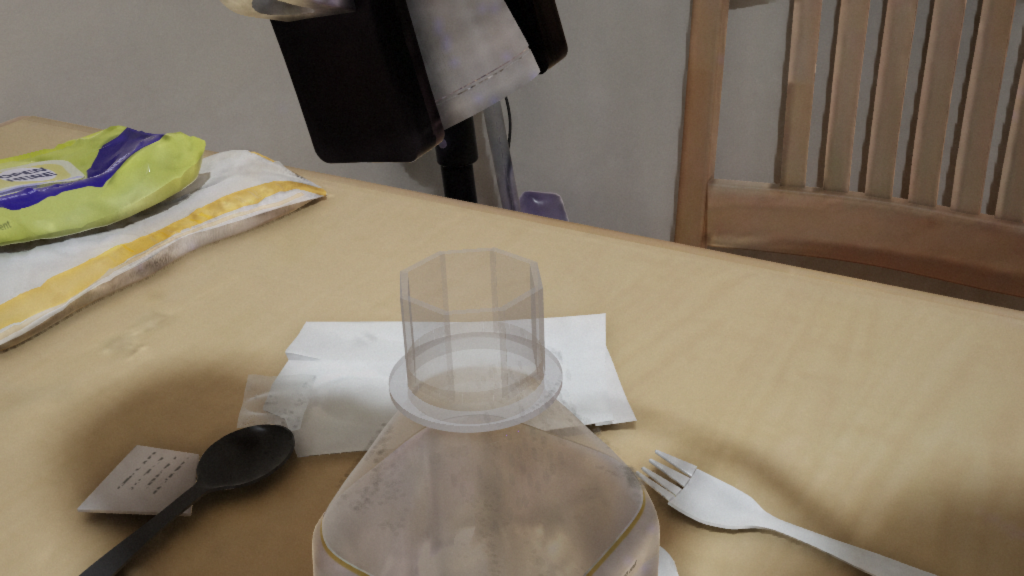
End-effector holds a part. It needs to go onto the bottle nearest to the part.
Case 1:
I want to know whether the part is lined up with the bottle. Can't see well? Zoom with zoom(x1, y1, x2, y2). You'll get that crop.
zoom(240, 0, 690, 450)
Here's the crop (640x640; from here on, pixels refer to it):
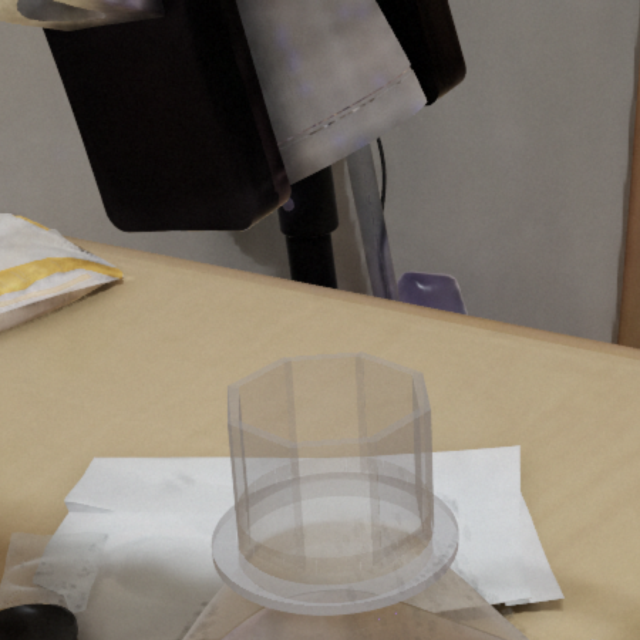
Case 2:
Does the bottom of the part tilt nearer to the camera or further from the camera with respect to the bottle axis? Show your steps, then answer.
If it were straight, the part would be seen about 71° from end-on
It's seen about 84° from end-on
Its top leans 84 - 71 = 13° further from the camera, so its bottom points nearer to the camera
So: Nearer
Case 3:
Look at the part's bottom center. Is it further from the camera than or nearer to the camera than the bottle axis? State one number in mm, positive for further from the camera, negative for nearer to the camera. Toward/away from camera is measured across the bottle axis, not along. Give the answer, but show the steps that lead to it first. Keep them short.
Bottom at (305, 160), bottle at (327, 397)
Gap along the axis ≈ 30.0 mm
Pushed straight on, it lands at (319, 387)
Its miss has a component of 10.3 px further from the camera
Scale that way ≈ 3.6 px/mm
Offset = 10.3 / 3.6 = 2.9 mm
So: 2.9
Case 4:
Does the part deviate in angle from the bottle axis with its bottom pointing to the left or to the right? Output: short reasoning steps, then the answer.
Bottom at (305, 160)
10 mm back along its center line: (266, 83)
If it were straight, that would be at (300, 78)
The difference has a component of 34.4 px to the left
At about 8.64 px/mm, that's 34.4 / 8.64 = 4.0 mm
Its top leans asin(4.0 / 10) = 24° that way, so its bottom points to the right
So: Right
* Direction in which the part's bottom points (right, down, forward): [0.44, 0.86, 0.25]
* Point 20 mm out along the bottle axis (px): (318, 248)
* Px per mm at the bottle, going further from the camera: 3.6
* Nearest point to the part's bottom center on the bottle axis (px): (313, 168)
